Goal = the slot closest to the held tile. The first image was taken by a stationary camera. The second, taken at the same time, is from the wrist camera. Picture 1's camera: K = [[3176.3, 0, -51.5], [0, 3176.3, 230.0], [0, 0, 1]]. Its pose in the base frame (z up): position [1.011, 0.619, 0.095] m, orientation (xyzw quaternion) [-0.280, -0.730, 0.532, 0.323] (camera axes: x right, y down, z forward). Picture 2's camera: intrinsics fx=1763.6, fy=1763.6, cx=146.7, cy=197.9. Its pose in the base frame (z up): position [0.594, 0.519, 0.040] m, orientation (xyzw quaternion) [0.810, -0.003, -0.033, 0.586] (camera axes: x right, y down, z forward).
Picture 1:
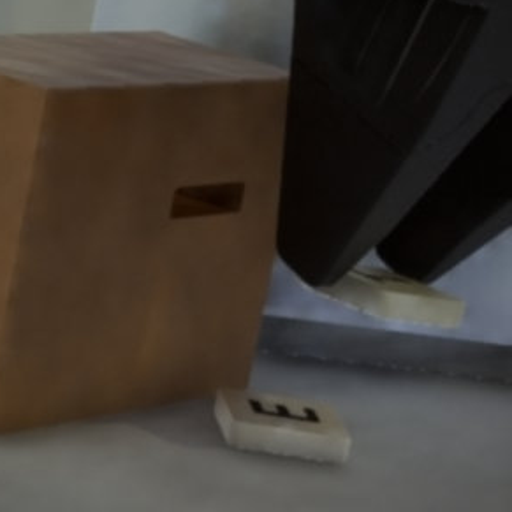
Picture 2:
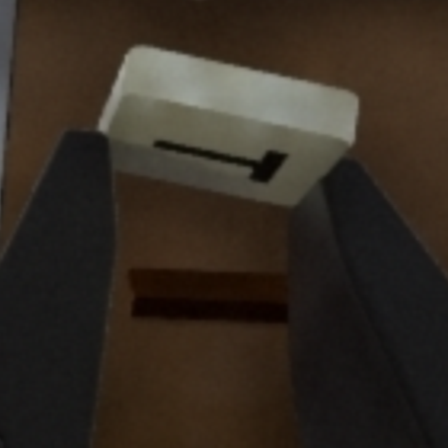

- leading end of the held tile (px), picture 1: (337, 274)
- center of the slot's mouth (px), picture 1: (208, 200)
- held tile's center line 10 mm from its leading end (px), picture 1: (382, 293)
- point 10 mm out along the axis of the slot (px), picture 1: (258, 217)
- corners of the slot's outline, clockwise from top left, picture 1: (175, 187), (246, 181), (239, 212), (168, 219)
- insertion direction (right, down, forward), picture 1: [-0.75, -0.28, 0.60]
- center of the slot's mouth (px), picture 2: (222, 295)
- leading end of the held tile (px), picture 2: (198, 166)
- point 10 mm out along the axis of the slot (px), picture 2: (222, 269)
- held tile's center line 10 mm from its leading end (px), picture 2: (221, 129)
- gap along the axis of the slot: 24.8 mm
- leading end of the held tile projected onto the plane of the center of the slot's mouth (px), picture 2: (202, 245)
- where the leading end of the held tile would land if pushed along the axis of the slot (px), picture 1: (209, 230)
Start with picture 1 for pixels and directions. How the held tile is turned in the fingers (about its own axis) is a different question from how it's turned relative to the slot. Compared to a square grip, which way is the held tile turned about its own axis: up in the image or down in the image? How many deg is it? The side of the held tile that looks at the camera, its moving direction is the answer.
7° up
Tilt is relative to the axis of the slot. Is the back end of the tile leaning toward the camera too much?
Yes
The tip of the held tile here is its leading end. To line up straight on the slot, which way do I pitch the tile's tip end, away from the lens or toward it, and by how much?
Toward the lens, 12°
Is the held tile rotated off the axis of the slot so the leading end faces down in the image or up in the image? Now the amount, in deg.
2° up
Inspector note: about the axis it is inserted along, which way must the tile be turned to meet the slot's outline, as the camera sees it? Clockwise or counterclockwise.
counterclockwise
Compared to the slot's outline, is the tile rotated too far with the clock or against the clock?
with
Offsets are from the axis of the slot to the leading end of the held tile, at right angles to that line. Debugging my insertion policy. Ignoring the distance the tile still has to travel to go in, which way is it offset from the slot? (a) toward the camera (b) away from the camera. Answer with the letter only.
b
